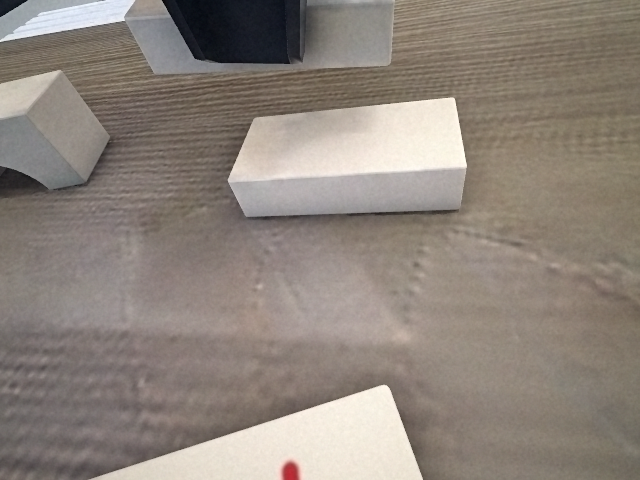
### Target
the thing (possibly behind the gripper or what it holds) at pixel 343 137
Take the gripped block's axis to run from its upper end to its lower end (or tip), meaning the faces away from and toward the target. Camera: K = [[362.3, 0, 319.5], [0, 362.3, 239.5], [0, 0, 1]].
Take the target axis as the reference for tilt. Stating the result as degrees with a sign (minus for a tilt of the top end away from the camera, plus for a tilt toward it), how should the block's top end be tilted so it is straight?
-8°
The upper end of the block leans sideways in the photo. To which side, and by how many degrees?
Right, 3°
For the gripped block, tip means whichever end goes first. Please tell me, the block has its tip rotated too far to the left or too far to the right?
Too far to the left.
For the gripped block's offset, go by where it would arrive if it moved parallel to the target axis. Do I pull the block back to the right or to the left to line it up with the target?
right
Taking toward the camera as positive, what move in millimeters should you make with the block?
21.0 mm
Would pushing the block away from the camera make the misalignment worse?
Yes
